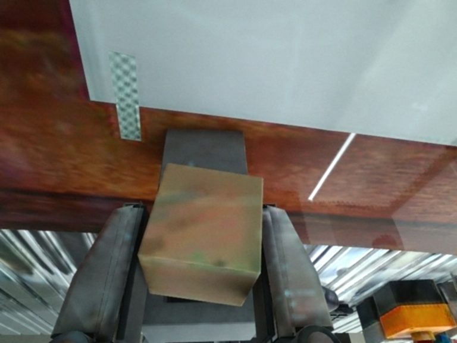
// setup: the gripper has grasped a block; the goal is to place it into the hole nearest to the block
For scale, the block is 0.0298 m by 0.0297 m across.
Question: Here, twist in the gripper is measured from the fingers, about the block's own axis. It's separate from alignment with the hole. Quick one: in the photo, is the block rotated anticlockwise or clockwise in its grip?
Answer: It's rotated clockwise in its grip.

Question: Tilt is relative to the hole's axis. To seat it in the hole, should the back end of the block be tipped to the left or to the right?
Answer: left

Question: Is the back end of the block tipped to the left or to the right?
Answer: right

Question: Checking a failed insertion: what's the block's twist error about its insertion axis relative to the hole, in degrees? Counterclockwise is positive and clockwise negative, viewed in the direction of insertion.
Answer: -8°

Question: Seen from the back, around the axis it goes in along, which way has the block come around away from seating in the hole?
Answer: Clockwise

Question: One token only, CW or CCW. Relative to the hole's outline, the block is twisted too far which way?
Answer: CW

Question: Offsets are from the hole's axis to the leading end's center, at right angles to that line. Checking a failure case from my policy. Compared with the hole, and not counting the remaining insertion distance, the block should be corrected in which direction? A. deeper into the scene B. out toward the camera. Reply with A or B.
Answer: A

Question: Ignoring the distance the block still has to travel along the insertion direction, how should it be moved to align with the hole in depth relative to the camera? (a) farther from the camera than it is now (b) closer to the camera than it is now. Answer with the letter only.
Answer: a
